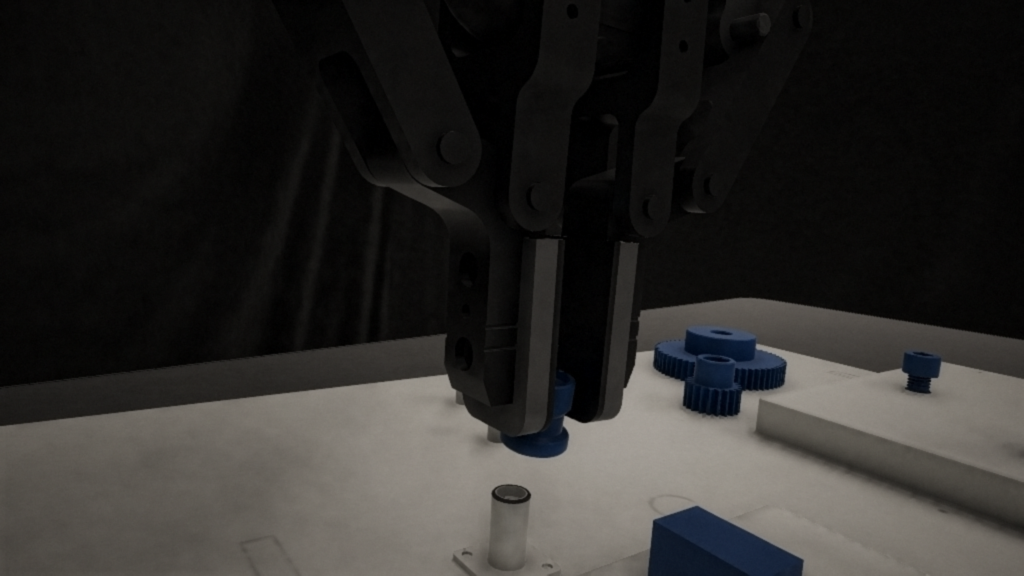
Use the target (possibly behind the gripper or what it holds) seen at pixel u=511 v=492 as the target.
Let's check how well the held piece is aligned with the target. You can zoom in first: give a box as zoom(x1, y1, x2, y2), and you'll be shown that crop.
zoom(460, 380, 590, 510)
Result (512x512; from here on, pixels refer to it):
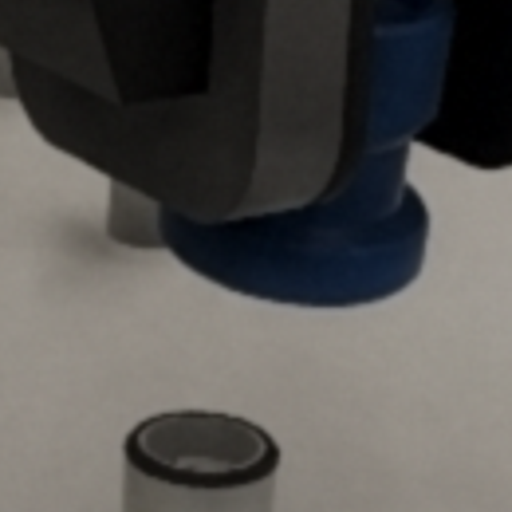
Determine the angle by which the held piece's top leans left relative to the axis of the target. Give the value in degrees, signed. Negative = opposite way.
-4
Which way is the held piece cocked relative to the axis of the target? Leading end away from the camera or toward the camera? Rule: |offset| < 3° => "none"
away
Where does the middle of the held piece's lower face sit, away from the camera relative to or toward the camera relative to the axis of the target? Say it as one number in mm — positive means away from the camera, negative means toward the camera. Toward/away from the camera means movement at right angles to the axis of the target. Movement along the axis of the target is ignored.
0
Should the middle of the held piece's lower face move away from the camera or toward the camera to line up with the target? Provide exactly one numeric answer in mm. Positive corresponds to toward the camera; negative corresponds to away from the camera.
0
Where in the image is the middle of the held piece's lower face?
[289, 248]
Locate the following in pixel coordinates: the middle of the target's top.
[202, 442]
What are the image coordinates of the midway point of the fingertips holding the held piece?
[325, 2]
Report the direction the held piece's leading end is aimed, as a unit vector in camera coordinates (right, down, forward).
[-0.13, 0.97, 0.20]
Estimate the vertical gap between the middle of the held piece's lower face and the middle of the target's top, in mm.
11 mm
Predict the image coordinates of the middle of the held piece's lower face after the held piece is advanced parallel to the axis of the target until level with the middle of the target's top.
[274, 449]
